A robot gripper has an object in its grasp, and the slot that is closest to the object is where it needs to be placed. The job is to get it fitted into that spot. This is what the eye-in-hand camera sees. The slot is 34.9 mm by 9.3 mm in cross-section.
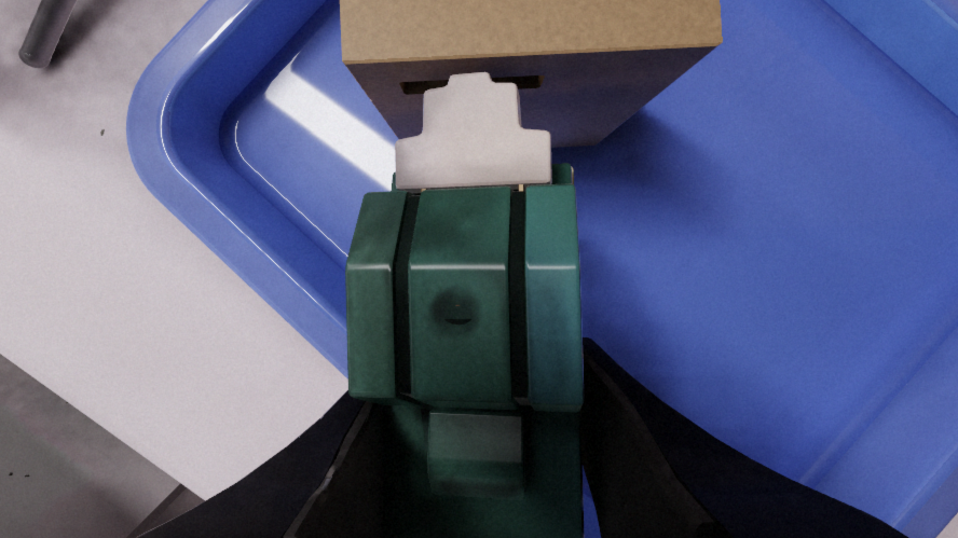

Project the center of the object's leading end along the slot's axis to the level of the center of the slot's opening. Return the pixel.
(471, 63)

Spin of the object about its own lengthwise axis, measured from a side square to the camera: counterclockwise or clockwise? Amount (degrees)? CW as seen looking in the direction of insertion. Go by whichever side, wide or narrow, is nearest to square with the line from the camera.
counterclockwise, 9.7°

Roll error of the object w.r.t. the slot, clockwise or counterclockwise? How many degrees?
counterclockwise, 9.8°

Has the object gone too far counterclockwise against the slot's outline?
Yes

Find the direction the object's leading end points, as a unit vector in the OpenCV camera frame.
[-0.02, -1.00, 0.04]

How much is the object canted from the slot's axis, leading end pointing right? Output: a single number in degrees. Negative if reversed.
+1.7

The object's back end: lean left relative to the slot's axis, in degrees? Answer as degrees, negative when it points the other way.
+1.7

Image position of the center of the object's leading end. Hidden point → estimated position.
(471, 78)

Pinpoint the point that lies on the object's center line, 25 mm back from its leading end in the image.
(474, 192)

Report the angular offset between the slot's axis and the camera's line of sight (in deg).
71.0°

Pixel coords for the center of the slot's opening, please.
(472, 85)

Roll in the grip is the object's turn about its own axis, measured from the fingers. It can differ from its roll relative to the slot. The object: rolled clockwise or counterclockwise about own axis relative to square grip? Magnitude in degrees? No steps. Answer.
counterclockwise, 9.7°

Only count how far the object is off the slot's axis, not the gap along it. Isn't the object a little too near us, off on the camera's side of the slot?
Yes

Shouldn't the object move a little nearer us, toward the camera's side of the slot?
No

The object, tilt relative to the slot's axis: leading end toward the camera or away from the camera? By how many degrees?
away, 0.8°
